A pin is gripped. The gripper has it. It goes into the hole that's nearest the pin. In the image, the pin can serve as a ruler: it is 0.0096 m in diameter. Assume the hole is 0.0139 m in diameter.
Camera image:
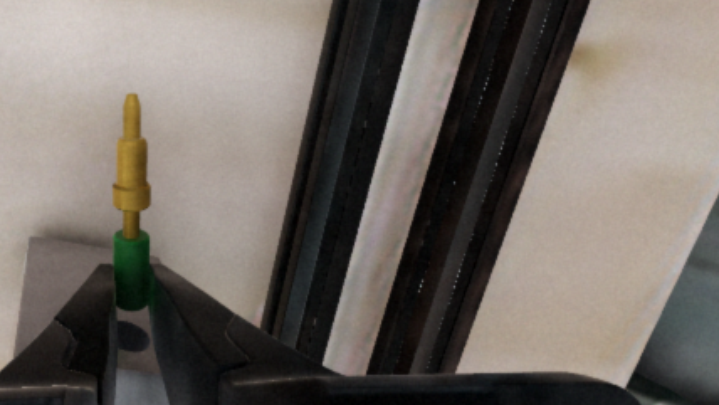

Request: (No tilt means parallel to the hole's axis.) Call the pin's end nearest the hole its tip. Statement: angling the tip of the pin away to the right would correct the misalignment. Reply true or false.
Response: false

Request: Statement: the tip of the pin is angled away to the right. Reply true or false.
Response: true

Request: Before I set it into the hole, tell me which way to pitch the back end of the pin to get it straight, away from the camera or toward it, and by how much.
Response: Away from the camera by 6°

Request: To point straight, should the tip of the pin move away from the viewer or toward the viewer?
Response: toward

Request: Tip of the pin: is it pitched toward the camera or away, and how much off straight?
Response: Away, 6°

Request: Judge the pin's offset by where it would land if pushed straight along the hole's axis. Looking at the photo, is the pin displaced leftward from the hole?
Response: Yes

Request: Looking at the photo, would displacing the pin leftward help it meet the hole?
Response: No

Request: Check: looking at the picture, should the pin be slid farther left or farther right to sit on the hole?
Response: Farther right

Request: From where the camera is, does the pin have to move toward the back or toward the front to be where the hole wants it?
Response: back

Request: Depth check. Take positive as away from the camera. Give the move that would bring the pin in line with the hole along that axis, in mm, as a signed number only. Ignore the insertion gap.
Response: +2.5

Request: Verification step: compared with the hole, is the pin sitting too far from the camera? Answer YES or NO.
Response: NO
